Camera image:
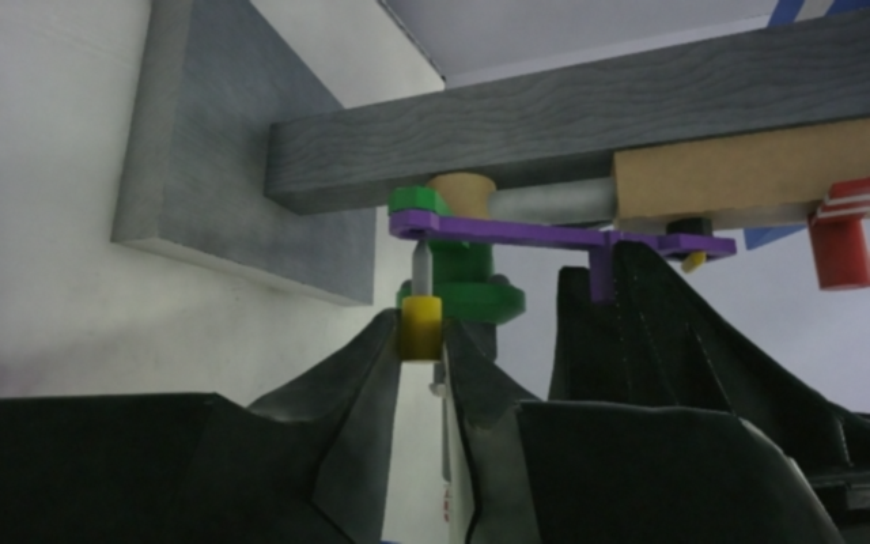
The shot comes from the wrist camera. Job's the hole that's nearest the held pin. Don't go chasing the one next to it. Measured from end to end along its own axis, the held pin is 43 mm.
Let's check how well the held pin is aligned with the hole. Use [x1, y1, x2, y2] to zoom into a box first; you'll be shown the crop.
[340, 200, 480, 340]
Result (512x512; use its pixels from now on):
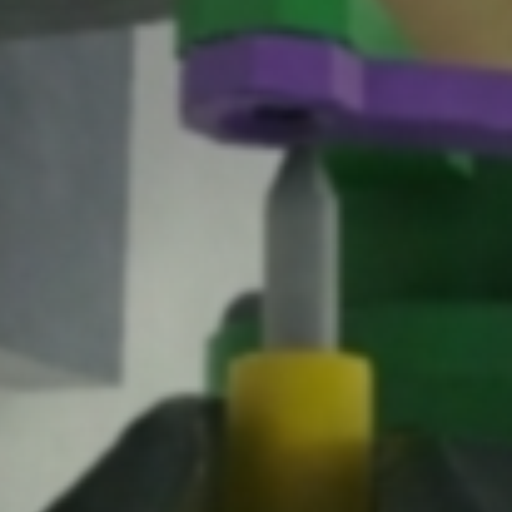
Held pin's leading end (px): (301, 146)
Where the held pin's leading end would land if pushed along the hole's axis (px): (302, 124)
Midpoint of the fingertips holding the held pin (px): (291, 392)
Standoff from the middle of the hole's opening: 2.2 mm
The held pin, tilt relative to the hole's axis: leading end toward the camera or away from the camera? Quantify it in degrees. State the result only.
Away, 5°
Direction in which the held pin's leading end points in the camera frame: [0.00, -0.96, 0.29]
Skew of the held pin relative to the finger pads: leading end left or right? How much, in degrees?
0°
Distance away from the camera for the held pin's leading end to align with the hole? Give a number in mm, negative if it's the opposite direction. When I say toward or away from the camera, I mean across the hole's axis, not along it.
-0.5
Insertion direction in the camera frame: [0.01, -0.98, 0.21]
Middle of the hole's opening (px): (273, 122)
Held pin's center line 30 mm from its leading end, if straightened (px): (296, 453)
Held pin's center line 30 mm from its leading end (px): (299, 450)
